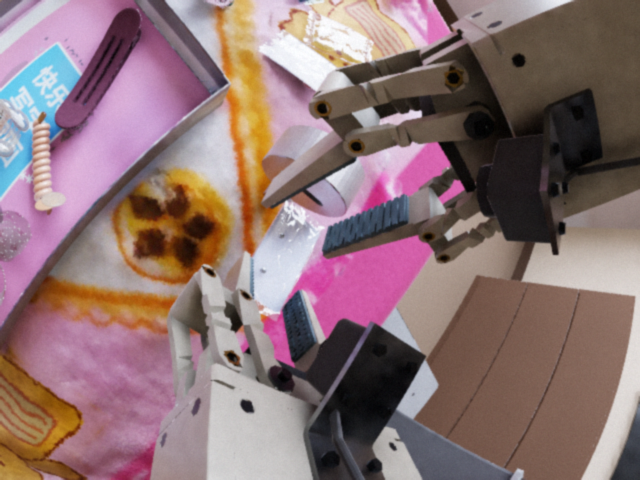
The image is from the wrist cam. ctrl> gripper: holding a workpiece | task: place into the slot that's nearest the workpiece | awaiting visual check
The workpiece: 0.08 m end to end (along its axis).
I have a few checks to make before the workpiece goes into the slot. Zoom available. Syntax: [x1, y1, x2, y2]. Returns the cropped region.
[170, 140, 370, 340]
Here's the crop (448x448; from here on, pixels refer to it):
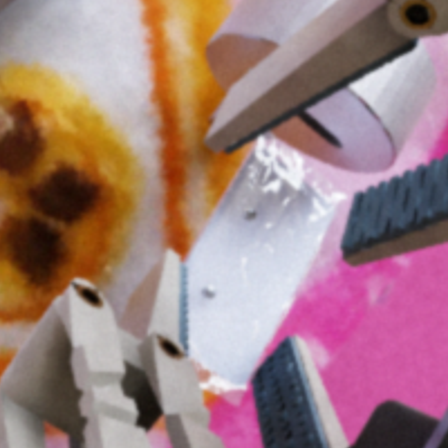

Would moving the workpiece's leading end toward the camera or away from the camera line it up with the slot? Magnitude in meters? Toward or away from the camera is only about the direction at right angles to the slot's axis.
toward, 0.0191 m

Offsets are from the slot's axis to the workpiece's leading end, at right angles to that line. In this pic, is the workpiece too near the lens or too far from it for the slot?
Too far

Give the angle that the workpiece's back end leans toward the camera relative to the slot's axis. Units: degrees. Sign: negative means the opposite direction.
10

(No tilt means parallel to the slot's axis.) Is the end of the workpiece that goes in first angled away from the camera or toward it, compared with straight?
away
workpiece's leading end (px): [307, 161]
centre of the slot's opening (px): [296, 109]
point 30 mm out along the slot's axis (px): [243, 190]
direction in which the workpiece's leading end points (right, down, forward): [0.42, -0.81, 0.40]
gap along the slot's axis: 0.0059 m
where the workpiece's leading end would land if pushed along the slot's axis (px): [316, 147]
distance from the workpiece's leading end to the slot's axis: 0.0225 m
